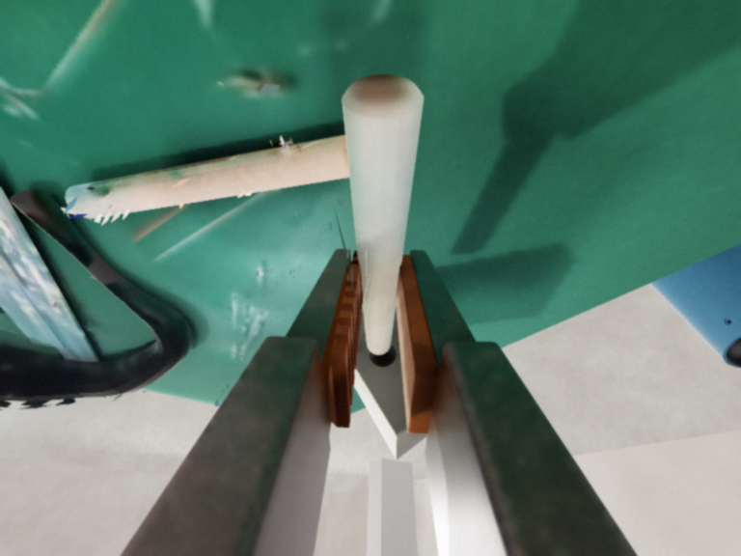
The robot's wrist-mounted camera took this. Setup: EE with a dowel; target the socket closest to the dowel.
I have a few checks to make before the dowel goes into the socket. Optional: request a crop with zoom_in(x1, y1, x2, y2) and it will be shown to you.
zoom_in(330, 290, 450, 410)
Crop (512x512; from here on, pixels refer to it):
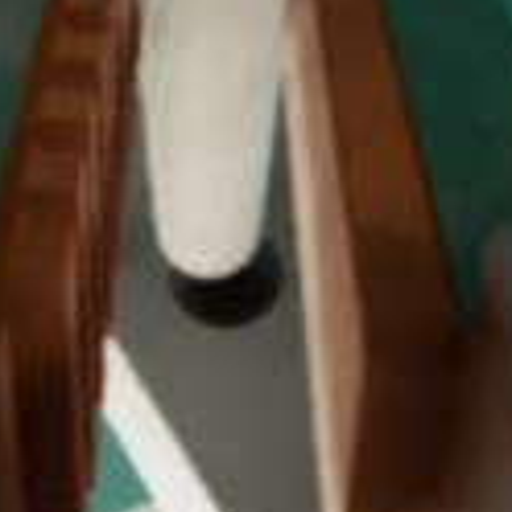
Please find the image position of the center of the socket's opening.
x=226, y=275
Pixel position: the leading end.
x=208, y=229
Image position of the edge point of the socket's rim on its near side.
x=230, y=325
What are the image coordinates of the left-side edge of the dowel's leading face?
x=156, y=232
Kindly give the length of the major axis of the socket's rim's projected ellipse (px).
105
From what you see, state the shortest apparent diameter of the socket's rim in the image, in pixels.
94
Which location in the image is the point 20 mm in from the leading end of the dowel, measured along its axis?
x=209, y=154
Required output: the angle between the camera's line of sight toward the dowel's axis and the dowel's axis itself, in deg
19
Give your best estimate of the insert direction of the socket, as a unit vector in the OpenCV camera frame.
[0.07, 0.70, 0.71]
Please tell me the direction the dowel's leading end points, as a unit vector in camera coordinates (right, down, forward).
[0.02, 0.54, 0.84]
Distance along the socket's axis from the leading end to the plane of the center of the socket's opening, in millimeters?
9 mm
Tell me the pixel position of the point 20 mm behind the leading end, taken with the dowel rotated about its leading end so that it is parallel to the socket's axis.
x=198, y=115
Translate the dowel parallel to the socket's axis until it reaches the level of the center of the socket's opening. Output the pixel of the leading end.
x=212, y=274
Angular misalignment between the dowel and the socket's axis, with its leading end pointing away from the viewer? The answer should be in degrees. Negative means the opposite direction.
12
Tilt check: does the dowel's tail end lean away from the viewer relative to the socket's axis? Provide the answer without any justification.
No
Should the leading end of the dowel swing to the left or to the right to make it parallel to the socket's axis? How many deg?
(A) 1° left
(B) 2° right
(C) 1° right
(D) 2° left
B
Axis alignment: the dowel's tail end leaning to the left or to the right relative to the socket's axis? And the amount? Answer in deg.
2° right
